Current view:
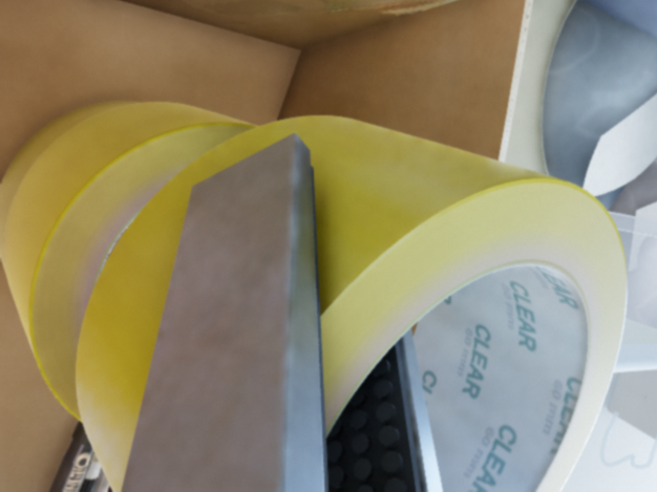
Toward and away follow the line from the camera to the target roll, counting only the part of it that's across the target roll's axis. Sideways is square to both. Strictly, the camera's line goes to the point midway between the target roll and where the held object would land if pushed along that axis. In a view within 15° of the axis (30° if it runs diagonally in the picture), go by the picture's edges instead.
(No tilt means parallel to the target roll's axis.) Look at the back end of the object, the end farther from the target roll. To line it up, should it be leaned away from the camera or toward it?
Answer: Toward it
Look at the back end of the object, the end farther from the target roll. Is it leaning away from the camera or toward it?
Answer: Away
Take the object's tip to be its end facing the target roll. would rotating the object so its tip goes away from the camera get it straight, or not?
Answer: yes
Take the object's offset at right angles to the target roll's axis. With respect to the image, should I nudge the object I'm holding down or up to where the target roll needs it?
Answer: down
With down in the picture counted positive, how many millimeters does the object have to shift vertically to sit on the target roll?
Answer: 8 mm
